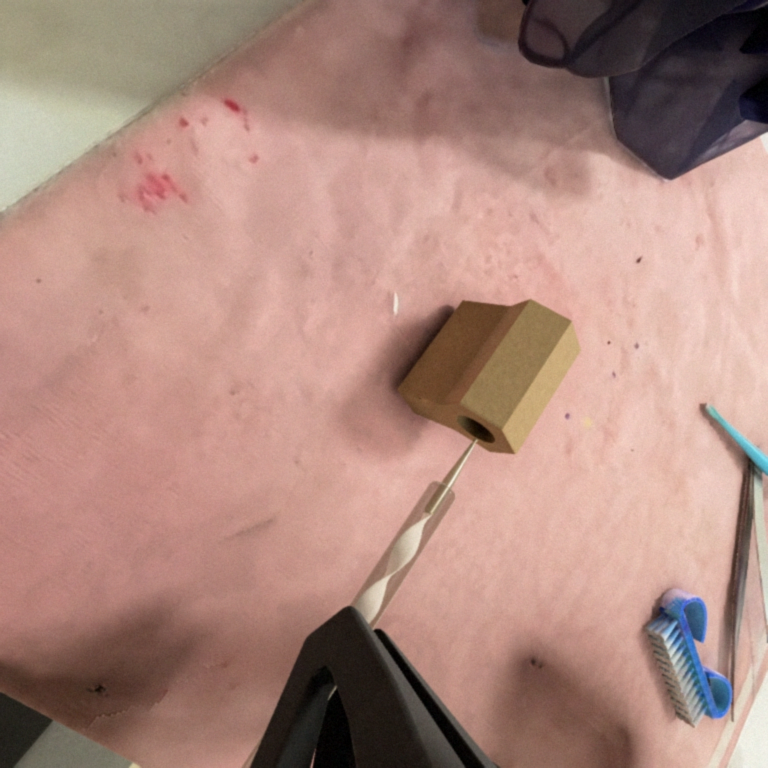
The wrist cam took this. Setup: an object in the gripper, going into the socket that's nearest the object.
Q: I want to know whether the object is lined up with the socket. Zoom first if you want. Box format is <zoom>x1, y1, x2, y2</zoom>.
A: <zoom>400, 350, 580, 530</zoom>
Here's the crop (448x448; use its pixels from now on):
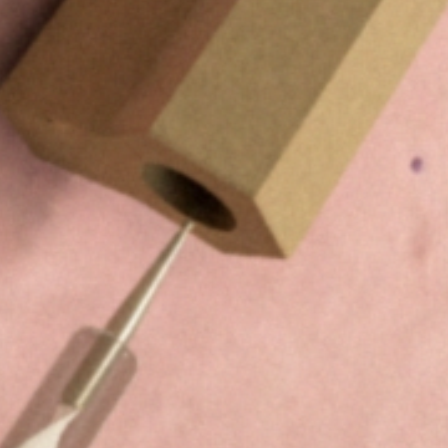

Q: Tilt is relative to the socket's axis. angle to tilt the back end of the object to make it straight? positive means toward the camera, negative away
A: -4°

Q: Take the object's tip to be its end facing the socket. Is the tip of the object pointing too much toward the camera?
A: No

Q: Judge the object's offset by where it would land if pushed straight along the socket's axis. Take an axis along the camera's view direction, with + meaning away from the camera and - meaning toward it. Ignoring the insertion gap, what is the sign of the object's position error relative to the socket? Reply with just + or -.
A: -
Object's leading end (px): (190, 220)
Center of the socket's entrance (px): (187, 197)
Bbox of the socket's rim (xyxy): [140, 163, 236, 231]
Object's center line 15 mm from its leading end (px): (119, 330)
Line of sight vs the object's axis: 68 degrees
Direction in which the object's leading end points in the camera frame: [0.57, -0.74, 0.36]

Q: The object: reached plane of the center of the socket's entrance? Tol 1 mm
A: No
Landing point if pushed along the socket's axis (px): (214, 184)
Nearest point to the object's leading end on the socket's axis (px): (165, 231)
